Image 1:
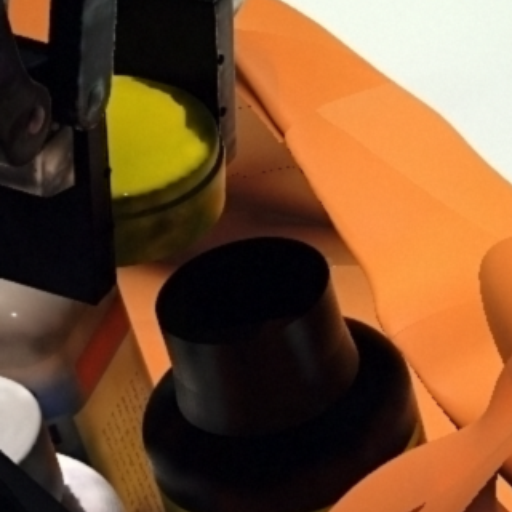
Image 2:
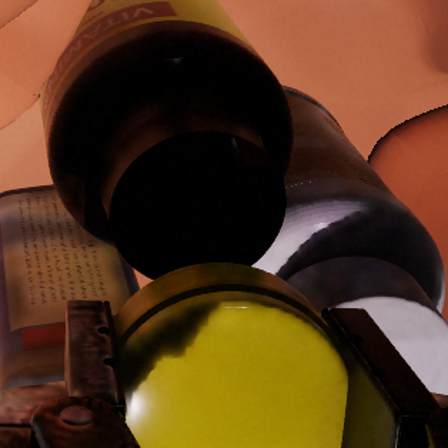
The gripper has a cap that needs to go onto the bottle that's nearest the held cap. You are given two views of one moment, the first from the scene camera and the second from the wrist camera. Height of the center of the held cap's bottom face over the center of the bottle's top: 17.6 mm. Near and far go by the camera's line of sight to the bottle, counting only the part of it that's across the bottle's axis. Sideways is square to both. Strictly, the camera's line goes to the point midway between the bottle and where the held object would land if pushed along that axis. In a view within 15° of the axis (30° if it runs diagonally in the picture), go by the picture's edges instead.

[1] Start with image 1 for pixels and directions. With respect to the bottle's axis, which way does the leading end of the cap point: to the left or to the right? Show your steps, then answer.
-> Leading end at (111, 201)
10 mm back along its center line: (107, 154)
If it were straight, that would be at (96, 154)
The difference has a component of 10.5 px to the right
At about 5.78 px/mm, that's 10.5 / 5.78 = 1.8 mm
Its back end leans asin(1.8 / 10) = 10° that way, so its leading end points to the left
Final answer: left

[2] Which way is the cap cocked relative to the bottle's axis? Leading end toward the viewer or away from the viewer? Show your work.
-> Leading end at (111, 201)
10 mm back along its center line: (107, 154)
If it were straight, that would be at (96, 154)
The difference has a component of 1.7 px toward the viewer
At about 2.97 px/mm, that's 1.7 / 2.97 = 0.6 mm
Its back end leans asin(0.6 / 10) = 3° that way, so its leading end points away from the viewer
Final answer: away

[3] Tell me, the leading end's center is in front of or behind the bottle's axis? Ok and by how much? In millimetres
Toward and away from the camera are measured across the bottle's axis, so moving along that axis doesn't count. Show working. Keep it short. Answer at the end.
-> Image 1: leading end at (111, 201), bottle at (242, 289)
Image 2: leading end at (214, 372), bottle at (197, 211)
Let g be the gap along the axis, d the offset away from image 1's camera, and s the offset to the right in image 1
s ≈ -17.4 mm
In image 1 it looks 21.3 mm out along the axis: 0.83 g + 0.56 d + 0.01 s = 21.3
In image 2 it looks -8.0 mm across the axis (right is positive): -0.97 d - 0.23 s = -8.0
Solving: g = 17.5 mm, d = 12.4 mm
Final answer: 12.4 mm behind
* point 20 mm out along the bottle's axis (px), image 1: (215, 197)
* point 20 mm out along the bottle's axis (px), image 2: (223, 273)
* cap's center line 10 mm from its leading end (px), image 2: (225, 402)
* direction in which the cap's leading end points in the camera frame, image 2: [0.02, -0.25, 0.97]
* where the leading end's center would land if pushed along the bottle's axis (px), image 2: (193, 312)
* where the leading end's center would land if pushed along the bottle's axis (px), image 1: (136, 281)

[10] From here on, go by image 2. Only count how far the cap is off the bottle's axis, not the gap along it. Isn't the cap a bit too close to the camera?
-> No

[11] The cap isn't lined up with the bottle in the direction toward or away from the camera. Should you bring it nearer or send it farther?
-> Nearer
